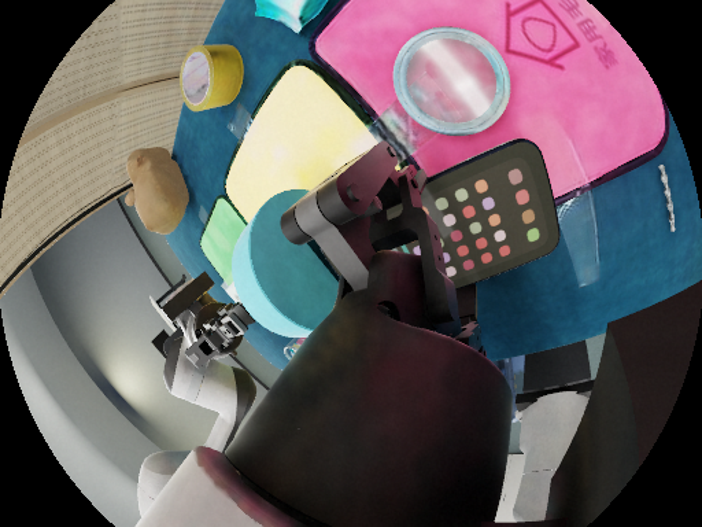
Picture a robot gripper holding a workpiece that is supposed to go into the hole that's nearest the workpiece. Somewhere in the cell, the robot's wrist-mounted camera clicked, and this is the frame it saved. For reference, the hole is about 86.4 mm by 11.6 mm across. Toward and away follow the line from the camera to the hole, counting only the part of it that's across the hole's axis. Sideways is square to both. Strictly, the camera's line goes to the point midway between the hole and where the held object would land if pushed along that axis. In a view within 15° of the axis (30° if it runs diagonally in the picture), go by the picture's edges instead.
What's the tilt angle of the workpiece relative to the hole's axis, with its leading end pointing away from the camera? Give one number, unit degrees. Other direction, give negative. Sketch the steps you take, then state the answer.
If it were straight, the workpiece would be seen about 43° from end-on
It's seen about 57° from end-on
Its rear end leans 57 - 43 = 14° farther from the camera, so its leading end points closer to the camera
=> -14
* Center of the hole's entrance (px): (322, 254)
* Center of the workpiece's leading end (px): (342, 279)
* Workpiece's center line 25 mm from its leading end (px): (368, 268)
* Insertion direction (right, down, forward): [-0.65, 0.32, 0.69]
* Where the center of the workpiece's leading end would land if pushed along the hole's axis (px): (334, 282)
